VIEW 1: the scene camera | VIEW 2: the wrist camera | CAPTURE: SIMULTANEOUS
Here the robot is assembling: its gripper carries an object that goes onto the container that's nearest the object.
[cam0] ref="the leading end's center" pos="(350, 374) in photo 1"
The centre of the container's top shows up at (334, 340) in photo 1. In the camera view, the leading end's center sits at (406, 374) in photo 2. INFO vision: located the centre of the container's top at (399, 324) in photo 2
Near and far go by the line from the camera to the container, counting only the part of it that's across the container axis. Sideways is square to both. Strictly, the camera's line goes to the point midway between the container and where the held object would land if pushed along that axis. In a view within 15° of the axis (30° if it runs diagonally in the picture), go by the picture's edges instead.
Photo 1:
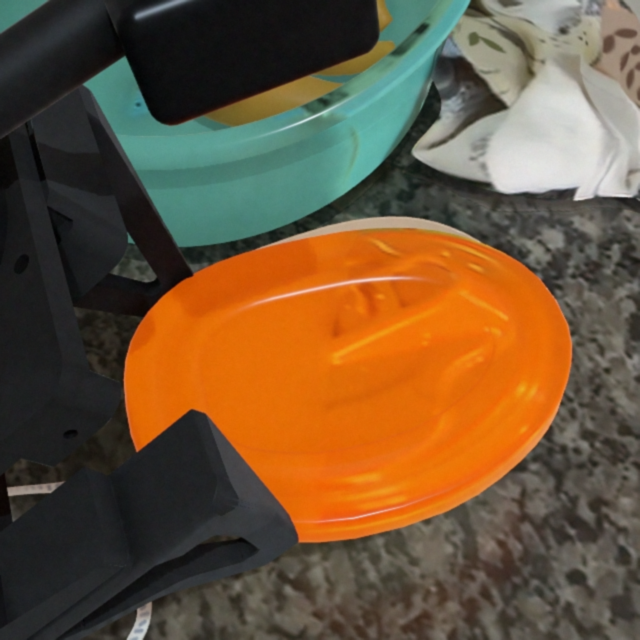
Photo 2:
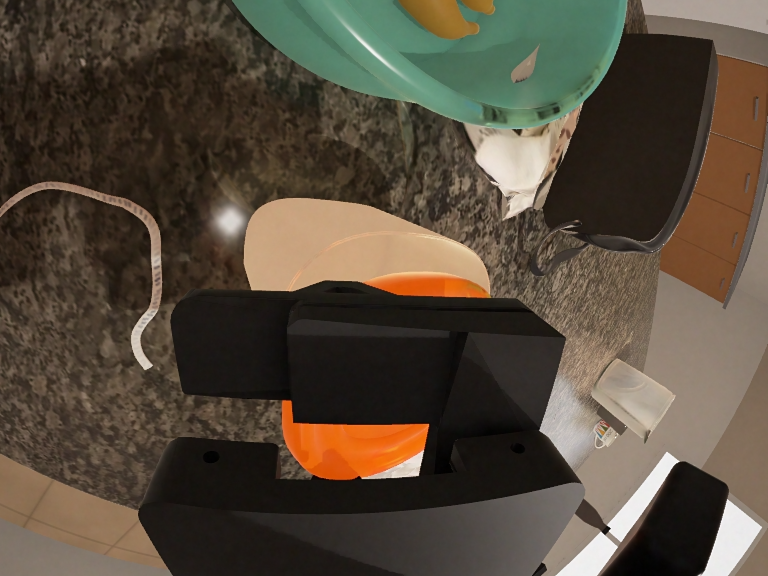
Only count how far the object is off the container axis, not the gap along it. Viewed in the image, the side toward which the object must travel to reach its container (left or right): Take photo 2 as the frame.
Right

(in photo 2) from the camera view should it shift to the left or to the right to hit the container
to the right

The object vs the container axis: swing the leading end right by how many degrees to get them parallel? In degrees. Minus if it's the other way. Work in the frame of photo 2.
12

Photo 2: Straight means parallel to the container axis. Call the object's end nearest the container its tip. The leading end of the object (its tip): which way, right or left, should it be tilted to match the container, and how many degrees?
Right, 12°

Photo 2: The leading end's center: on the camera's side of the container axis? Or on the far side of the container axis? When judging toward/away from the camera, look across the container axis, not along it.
far side

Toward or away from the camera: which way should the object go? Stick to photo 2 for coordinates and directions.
Toward the camera
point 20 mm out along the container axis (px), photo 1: (325, 311)
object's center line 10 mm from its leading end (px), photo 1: (350, 354)
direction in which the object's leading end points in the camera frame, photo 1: [0.05, 0.61, 0.79]
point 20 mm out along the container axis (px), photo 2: (424, 346)
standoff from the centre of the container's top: 13.9 mm
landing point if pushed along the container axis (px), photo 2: (391, 358)
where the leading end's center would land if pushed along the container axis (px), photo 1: (356, 392)
